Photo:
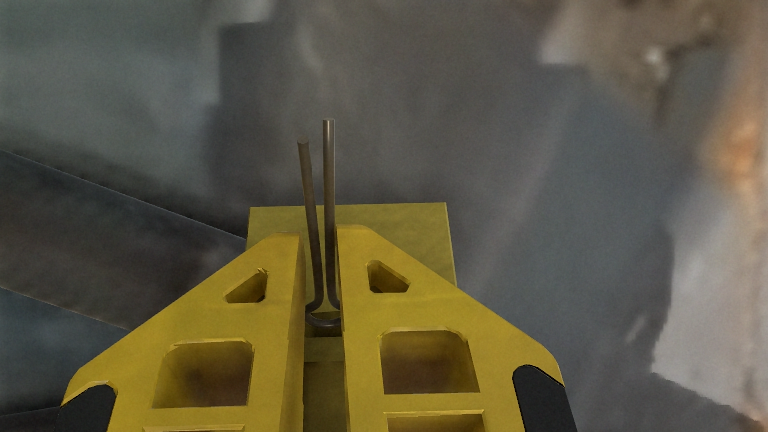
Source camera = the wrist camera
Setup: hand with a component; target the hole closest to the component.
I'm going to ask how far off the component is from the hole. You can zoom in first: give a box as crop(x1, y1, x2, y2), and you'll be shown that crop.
crop(180, 140, 470, 430)
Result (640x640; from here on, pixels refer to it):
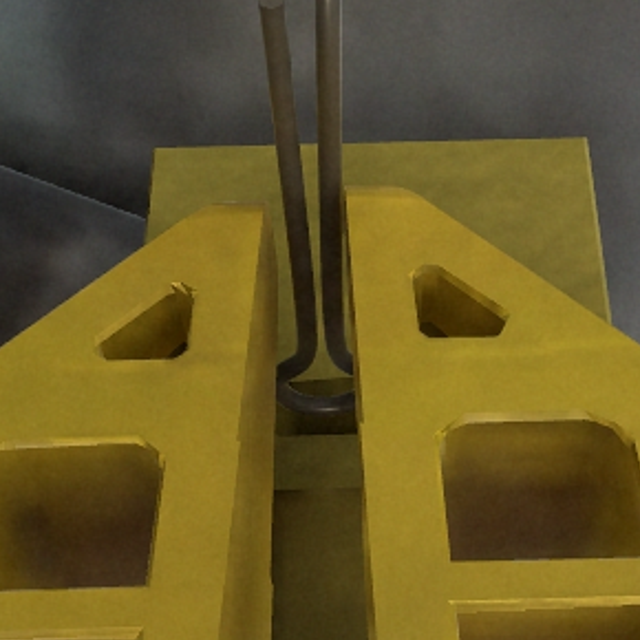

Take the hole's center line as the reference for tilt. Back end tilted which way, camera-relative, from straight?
Toward the camera.

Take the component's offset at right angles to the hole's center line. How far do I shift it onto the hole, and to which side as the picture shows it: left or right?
2 mm to the right

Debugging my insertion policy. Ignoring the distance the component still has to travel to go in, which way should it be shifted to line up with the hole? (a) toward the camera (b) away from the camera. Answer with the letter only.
b

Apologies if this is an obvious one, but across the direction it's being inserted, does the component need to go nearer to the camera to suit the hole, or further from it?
further

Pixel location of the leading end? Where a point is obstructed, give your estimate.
(325,411)

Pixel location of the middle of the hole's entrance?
(345,405)

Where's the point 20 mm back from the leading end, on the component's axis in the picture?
(315,261)

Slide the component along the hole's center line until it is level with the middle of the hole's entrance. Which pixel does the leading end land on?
(327,435)
